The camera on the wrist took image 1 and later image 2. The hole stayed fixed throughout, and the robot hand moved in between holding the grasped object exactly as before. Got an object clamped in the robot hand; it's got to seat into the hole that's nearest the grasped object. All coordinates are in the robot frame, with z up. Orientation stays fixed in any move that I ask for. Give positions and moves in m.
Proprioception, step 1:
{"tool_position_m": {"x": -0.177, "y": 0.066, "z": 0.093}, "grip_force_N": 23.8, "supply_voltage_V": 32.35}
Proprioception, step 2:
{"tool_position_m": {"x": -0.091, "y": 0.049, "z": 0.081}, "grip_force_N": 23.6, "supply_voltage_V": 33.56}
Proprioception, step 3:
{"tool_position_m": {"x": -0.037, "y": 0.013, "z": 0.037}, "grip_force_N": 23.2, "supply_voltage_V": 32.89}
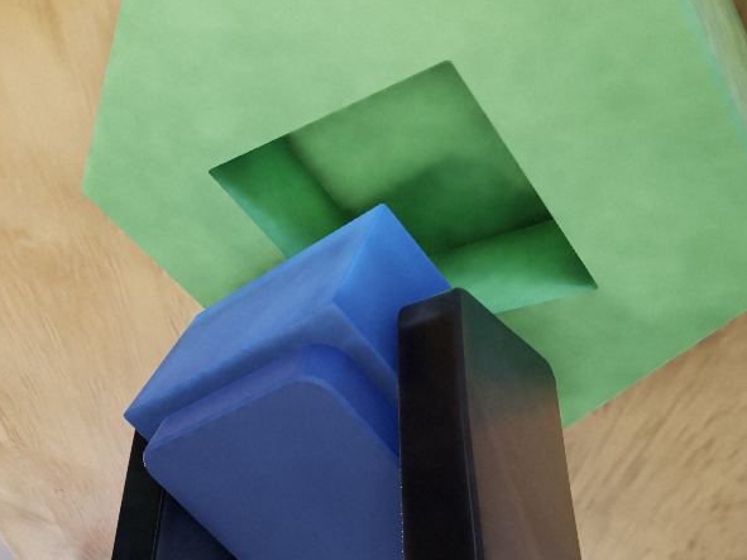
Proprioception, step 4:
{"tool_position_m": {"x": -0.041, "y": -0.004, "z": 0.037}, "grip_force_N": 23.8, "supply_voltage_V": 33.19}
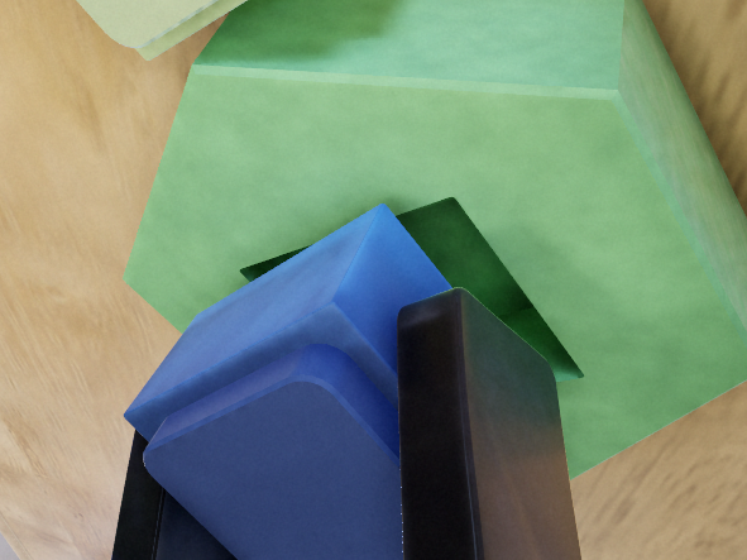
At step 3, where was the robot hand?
{"x": -0.037, "y": 0.013, "z": 0.037}

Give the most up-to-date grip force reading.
23.8 N

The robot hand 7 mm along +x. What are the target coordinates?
{"x": -0.034, "y": -0.004, "z": 0.037}
